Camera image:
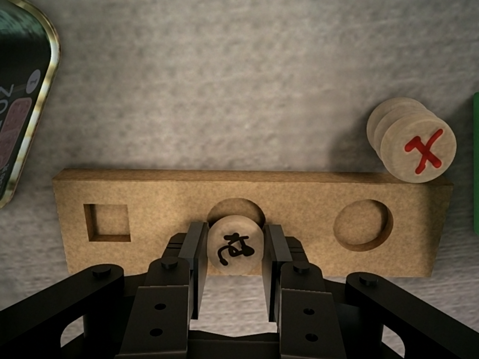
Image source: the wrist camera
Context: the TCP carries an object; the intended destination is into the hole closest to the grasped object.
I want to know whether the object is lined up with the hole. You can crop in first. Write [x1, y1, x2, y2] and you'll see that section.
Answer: [170, 160, 320, 310]
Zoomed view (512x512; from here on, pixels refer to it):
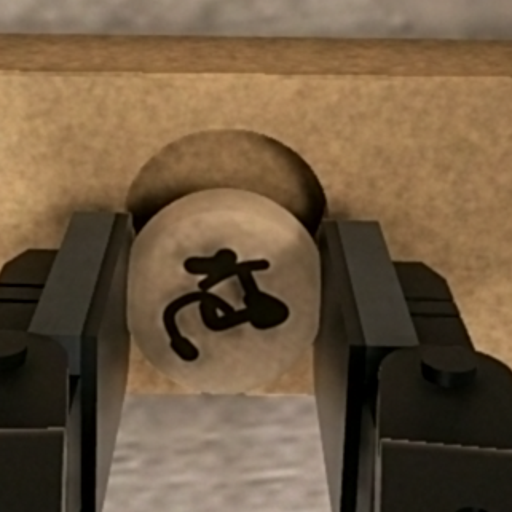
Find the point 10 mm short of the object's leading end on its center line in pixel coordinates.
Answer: (223, 307)
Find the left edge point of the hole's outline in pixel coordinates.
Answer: (123, 221)
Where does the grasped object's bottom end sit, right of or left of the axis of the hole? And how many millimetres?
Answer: Left, 0.3 mm
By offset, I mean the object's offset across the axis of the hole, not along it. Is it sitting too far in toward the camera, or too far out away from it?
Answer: Too far out away from it
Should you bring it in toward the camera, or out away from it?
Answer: In toward the camera
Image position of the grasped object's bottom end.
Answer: (224, 274)
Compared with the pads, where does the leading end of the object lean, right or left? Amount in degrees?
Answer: 0 degrees
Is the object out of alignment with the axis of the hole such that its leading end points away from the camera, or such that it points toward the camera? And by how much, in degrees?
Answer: Away, 9 degrees
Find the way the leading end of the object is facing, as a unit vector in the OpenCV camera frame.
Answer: [0.00, -0.24, 0.97]
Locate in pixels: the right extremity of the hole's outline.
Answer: (329, 221)
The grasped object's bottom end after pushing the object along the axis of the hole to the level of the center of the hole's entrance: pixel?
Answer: (224, 267)
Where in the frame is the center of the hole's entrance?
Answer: (226, 221)
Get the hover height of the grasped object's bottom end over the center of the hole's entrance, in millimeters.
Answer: 1.7 mm
